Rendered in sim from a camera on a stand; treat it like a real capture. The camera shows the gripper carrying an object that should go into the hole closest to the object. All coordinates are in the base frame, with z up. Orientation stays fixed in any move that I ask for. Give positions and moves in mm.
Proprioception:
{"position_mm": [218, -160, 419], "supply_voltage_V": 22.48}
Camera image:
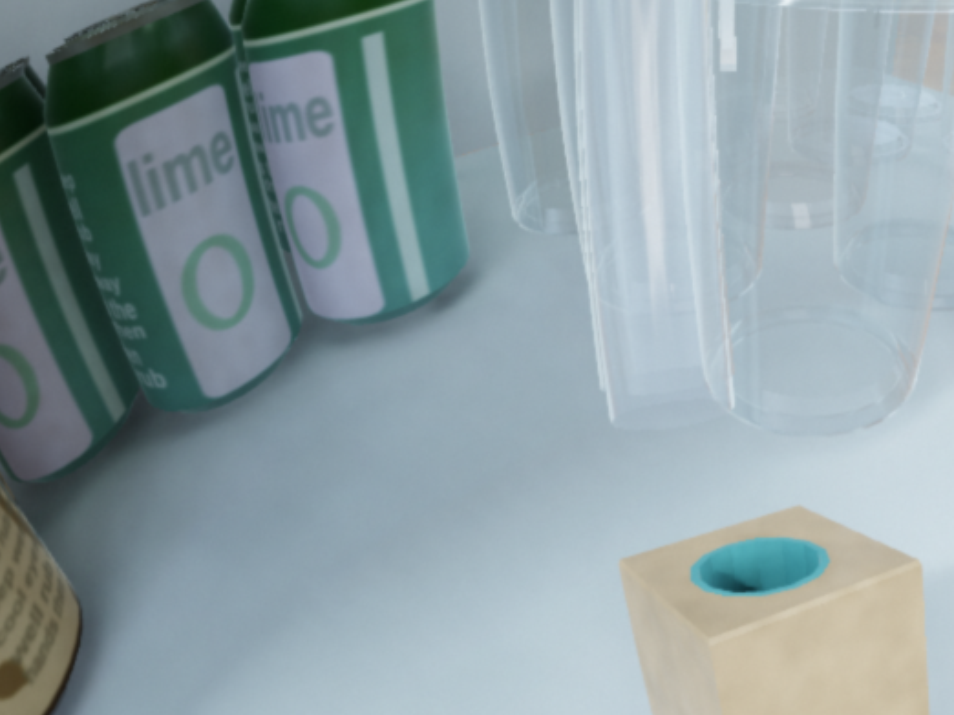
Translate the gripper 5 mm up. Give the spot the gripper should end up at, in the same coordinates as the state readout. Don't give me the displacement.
[218, -160, 424]

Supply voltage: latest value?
22.48 V
